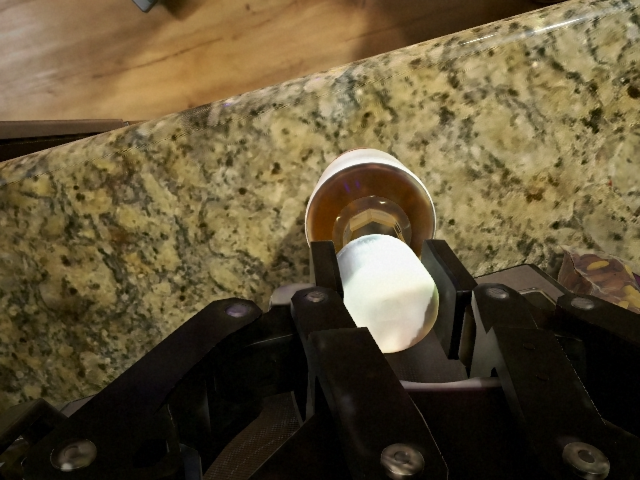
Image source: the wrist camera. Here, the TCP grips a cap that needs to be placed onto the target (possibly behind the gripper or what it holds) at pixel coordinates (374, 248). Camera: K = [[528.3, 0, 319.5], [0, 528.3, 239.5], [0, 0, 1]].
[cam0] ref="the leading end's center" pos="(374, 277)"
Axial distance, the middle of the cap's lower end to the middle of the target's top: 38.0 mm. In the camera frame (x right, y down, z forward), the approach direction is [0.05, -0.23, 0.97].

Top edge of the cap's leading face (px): (376, 233)
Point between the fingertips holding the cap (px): (374, 266)
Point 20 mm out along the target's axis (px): (377, 261)
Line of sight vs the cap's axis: 26°
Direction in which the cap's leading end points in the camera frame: [-0.06, -0.34, 0.94]
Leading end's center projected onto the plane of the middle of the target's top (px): (369, 249)
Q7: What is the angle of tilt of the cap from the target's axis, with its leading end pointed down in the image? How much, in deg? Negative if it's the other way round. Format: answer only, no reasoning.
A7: -7
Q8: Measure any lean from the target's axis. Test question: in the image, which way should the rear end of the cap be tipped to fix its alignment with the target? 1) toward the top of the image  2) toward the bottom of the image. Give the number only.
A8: 1
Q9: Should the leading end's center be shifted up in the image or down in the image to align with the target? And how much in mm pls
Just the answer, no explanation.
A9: 0 mm
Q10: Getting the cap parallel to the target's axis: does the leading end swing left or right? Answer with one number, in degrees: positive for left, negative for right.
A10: -6
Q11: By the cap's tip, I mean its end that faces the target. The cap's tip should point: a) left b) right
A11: b
